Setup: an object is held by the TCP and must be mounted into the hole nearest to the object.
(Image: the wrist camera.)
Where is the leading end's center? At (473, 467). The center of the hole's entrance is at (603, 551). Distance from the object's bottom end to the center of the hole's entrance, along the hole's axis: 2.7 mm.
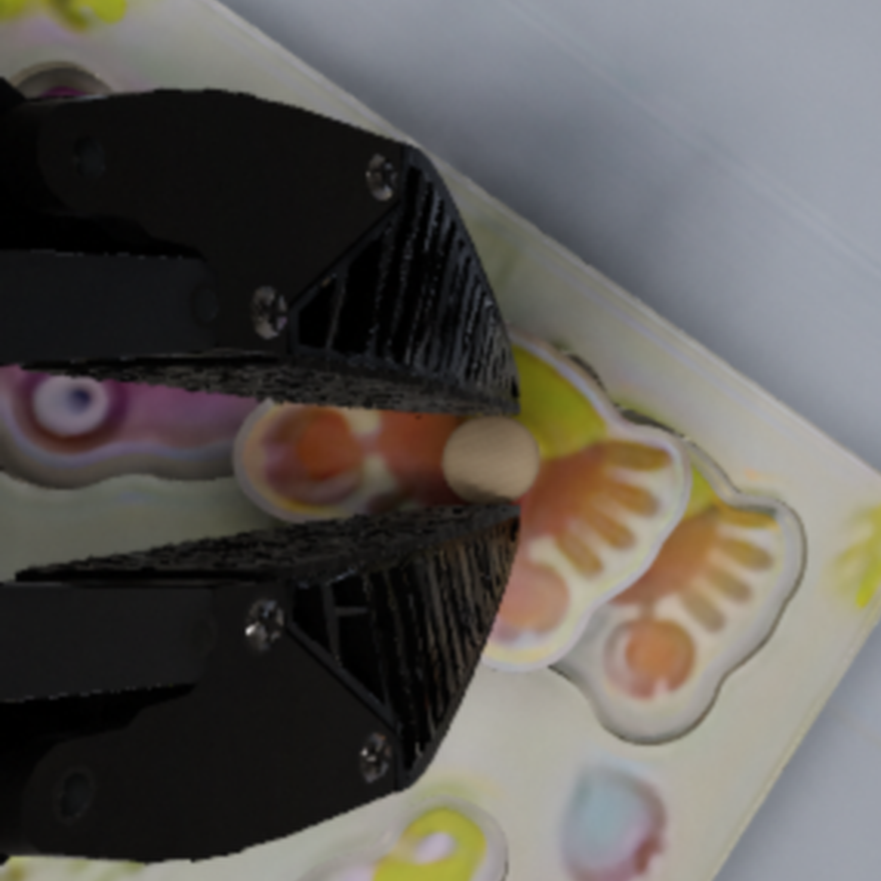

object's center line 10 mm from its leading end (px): (475, 468)
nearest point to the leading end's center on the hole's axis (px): (604, 552)
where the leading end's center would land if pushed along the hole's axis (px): (473, 466)
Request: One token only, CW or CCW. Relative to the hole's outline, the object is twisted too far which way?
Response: CW
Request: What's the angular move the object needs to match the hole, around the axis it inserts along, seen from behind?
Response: 2 degrees counterclockwise
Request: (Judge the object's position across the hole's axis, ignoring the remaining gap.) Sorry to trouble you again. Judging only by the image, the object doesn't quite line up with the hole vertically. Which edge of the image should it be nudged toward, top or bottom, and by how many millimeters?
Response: Bottom, 13.4 mm
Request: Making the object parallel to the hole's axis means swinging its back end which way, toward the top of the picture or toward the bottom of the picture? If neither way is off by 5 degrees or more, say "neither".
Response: neither
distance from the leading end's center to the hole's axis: 23.5 mm
